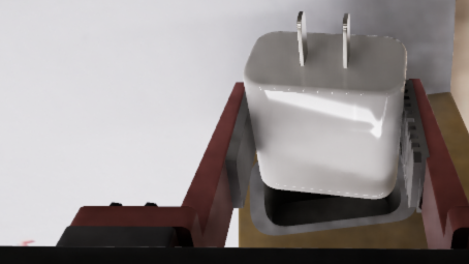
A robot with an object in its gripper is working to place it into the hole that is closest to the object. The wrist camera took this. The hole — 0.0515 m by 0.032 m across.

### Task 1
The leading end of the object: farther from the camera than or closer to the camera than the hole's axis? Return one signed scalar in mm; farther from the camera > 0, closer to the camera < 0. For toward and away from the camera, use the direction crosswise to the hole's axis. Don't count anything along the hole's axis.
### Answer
-3.5
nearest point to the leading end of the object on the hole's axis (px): [328, 159]
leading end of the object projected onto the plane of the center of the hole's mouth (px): [331, 193]
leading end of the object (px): [329, 166]

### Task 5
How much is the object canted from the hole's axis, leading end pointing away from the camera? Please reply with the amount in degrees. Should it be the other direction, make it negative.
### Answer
0
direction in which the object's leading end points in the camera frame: [0.07, 0.72, 0.69]

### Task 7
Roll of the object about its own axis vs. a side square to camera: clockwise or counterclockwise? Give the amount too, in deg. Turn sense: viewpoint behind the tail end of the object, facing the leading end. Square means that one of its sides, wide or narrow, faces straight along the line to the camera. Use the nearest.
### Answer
clockwise, 10°

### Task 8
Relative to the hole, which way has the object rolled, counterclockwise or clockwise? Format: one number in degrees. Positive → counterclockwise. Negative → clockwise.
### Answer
-15

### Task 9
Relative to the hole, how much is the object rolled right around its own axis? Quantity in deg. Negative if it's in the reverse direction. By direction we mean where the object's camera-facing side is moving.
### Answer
-15
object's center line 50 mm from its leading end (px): [324, 55]

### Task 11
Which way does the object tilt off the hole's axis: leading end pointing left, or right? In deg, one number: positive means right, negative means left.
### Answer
0

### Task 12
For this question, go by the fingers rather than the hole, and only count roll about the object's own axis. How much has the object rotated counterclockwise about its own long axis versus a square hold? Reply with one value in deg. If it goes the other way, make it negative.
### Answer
-8
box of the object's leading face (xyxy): [258, 134, 397, 204]
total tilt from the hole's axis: 1°
